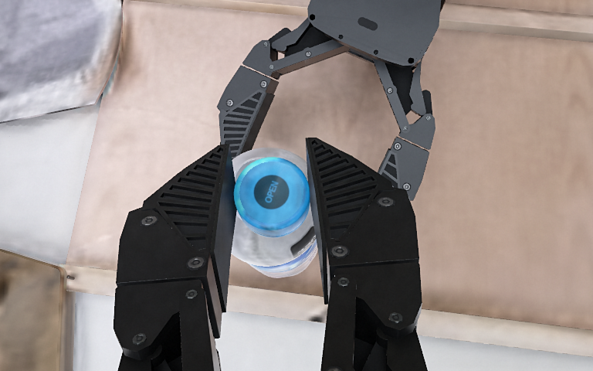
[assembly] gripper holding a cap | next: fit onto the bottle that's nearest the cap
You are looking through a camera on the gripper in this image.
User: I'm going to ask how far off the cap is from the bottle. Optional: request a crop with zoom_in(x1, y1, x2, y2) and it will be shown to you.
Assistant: zoom_in(180, 120, 360, 300)
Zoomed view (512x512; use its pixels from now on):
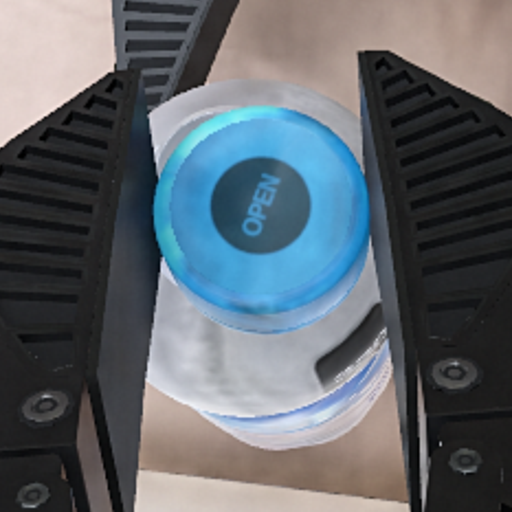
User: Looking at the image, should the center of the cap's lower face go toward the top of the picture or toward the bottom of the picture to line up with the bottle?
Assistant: up
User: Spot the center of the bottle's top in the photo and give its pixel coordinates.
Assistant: (227, 181)
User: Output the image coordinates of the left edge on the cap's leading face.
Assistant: (164, 233)
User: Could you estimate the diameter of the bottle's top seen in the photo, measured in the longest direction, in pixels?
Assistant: 160
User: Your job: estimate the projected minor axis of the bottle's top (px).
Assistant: 152
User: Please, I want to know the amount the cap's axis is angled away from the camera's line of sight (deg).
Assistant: 14
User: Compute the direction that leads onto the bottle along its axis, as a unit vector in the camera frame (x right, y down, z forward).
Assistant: [0.01, 0.24, 0.97]
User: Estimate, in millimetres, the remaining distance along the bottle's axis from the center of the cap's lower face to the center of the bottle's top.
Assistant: 5.3 mm
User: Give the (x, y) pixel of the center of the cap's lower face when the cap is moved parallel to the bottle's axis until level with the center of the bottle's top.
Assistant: (269, 240)
